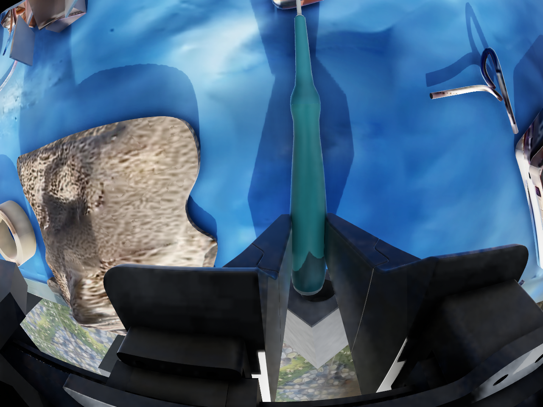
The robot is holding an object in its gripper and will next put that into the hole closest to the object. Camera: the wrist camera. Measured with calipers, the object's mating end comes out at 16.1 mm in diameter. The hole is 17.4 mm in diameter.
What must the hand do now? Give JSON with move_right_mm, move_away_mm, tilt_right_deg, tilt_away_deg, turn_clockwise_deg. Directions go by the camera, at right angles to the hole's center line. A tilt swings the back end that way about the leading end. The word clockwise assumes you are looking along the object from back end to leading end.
{"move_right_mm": 4.8, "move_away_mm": 1.4, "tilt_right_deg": -7, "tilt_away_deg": 1, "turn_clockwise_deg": 0}
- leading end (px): x=308, y=288
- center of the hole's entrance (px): x=318, y=289
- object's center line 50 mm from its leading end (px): x=308, y=185
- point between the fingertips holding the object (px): x=302, y=225
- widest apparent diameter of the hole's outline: 36 px
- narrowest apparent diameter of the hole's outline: 22 px
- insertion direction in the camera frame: [0.18, 0.93, 0.32]
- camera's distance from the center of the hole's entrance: 12.8 cm
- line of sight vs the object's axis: 51°
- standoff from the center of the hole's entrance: 2.9 mm
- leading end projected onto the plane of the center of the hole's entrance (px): x=308, y=293
